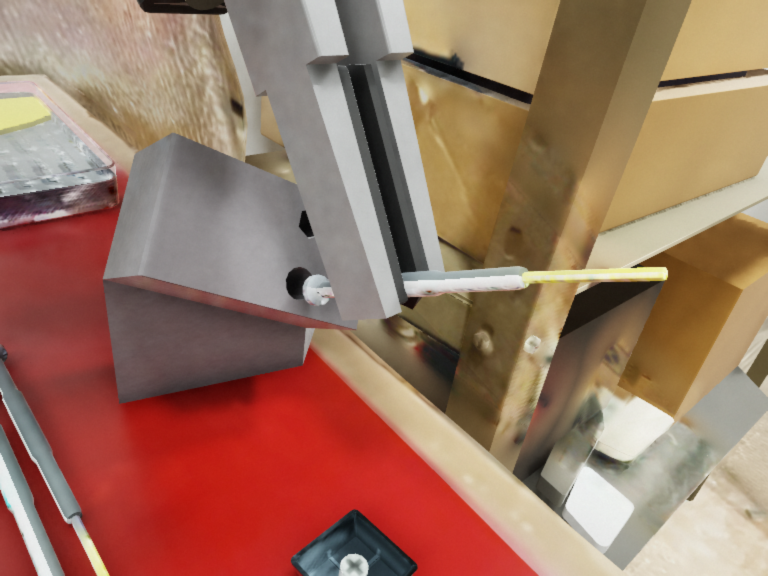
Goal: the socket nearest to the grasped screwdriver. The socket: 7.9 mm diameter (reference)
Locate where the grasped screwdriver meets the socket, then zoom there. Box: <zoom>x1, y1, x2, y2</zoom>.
<zoom>250, 240, 350, 340</zoom>
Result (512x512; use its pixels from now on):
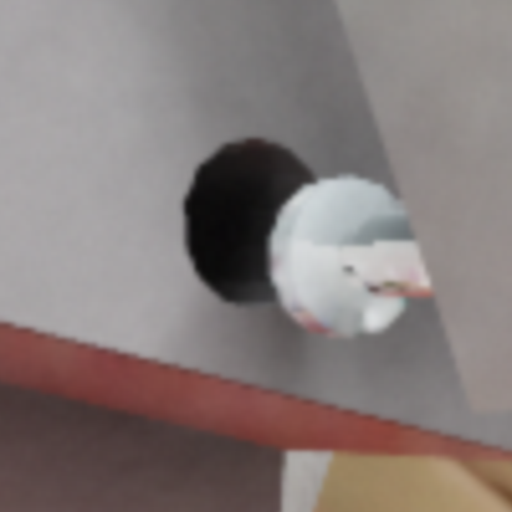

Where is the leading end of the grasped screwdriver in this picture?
[329, 258]

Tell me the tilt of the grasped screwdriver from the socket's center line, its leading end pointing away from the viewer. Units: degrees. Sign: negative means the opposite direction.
-1

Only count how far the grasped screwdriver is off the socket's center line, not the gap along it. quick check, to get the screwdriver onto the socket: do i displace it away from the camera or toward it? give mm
toward the camera, 2 mm

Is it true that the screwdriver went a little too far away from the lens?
Yes

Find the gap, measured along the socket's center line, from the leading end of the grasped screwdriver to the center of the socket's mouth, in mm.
3 mm

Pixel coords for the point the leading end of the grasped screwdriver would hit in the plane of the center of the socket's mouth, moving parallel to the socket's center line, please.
[295, 259]

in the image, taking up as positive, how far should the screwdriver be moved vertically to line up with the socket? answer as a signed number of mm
+2 mm

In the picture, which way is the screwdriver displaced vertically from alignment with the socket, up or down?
Down

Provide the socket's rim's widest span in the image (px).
172 px

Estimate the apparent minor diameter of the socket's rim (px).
142 px

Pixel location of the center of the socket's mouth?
[256, 223]

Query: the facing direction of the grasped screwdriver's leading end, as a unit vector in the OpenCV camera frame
[-0.67, 0.03, 0.74]

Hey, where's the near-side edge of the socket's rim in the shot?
[181, 226]

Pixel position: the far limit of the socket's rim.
[327, 220]

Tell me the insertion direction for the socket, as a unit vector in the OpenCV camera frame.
[-0.66, 0.02, 0.75]

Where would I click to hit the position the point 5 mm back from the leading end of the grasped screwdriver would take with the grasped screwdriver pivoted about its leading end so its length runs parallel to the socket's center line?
[393, 256]

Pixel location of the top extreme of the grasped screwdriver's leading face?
[325, 179]

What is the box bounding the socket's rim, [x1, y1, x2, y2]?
[183, 137, 325, 309]

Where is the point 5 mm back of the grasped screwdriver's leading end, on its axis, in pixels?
[394, 254]
